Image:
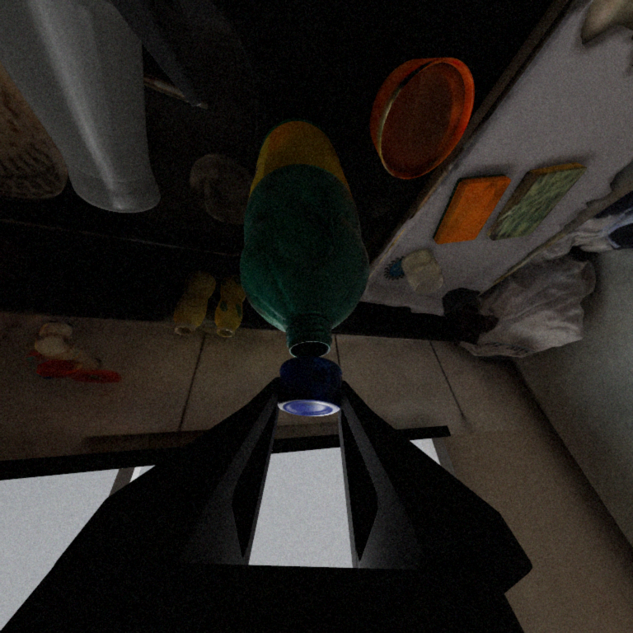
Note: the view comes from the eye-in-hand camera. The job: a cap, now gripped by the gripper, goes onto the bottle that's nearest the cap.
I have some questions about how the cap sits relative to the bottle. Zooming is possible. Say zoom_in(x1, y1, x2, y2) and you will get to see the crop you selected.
zoom_in(240, 310, 370, 440)
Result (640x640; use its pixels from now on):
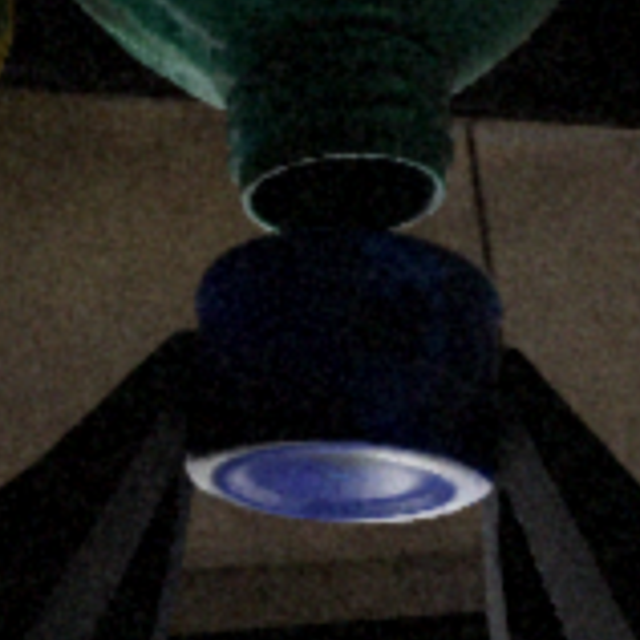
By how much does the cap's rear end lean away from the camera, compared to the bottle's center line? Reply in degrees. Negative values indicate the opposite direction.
-5
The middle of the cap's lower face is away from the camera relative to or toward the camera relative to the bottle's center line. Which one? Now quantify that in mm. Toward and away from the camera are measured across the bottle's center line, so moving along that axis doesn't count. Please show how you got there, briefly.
Leading end at [349, 297], bottle at [344, 199]
Gap along the axis ≈ 16.1 mm
Pushed straight on, it lands at [342, 170]
Its miss has a component of 29.2 px toward the camera
Scale that way ≈ 3.37 px/mm
Offset = 29.2 / 3.37 = 8.7 mm
Answer: toward, 8.7 mm
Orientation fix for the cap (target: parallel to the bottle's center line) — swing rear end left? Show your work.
Leading end at [349, 297]
20 mm back along its center line: [339, 483]
If it were straight, that would be at [361, 486]
The difference has a component of 20.8 px left
At about 9.76 px/mm, that's 20.8 / 9.76 = 2.1 mm
Its rear end leans asin(2.1 / 20) = 6° that way, so its leading end points right
Answer: no
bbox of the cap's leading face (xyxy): [198, 224, 501, 355]
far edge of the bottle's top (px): [347, 239]
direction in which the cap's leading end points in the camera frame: [0.03, -0.77, 0.64]
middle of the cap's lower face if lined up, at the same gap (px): [351, 321]
